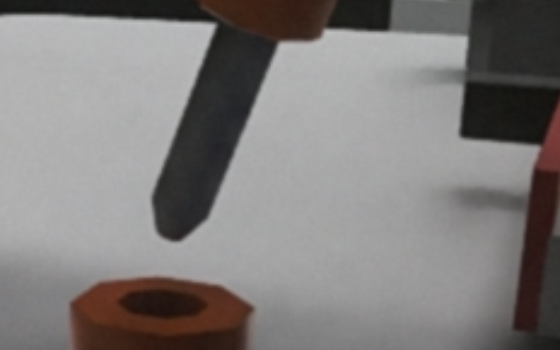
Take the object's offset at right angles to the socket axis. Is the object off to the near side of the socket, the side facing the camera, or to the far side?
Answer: far
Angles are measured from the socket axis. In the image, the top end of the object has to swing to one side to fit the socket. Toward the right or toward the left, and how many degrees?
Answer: Toward the left, 17°
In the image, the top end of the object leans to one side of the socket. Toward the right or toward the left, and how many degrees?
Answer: Toward the right, 17°
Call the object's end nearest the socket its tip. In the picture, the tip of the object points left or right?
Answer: left
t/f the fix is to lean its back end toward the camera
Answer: false
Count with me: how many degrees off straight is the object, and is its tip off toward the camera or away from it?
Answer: 10 degrees, away from the camera.
